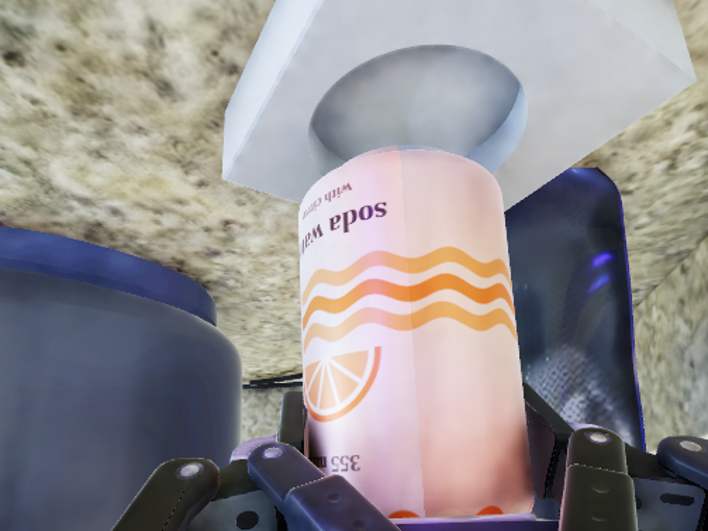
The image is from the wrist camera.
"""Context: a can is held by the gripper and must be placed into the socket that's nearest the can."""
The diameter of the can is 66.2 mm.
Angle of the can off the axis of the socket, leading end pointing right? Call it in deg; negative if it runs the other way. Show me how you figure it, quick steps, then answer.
Leading end at (396,185)
50 mm back along its center line: (405,329)
If it were straight, that would be at (406,323)
The difference has a component of 1.3 px left
At about 3.22 px/mm, that's 1.3 / 3.22 = 0.4 mm
Its back end leans asin(0.4 / 50) = 0° that way
Answer: 0
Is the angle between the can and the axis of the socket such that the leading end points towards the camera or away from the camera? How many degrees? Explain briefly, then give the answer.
Leading end at (396,185)
50 mm back along its center line: (405,329)
If it were straight, that would be at (406,323)
The difference has a component of 6.8 px away from the camera
At about 1.17 px/mm, that's 6.8 / 1.17 = 5.8 mm
Its back end leans asin(5.8 / 50) = 7° that way, so its leading end points towards the camera
Answer: Towards, 7 deg
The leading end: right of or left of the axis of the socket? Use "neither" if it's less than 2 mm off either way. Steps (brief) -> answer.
Leading end at (396,185), socket at (414,140)
Gap along the axis ≈ 12.6 mm
Pushed straight in, it lands at (393,154)
Its miss has a component of 21.7 px left
Scale that way ≈ 3.0 px/mm
Offset = 21.7 / 3.0 = 7.2 mm
Answer: Left
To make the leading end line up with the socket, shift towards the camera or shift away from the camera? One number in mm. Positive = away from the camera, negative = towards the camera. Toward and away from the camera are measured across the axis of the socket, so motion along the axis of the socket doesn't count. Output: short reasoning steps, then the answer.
Leading end at (396,185), socket at (414,140)
Gap along the axis ≈ 12.6 mm
Pushed straight in, it lands at (393,154)
Its miss has a component of 10.8 px away from the camera
Scale that way ≈ 2.05 px/mm
Offset = 10.8 / 2.05 = 5.3 mm
Answer: -5.3
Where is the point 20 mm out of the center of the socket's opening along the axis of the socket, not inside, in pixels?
(419,192)
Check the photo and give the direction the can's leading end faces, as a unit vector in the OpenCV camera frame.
[-0.04, -0.98, 0.18]
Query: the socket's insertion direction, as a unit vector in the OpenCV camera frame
[-0.03, -0.96, 0.30]
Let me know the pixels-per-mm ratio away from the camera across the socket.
2.1
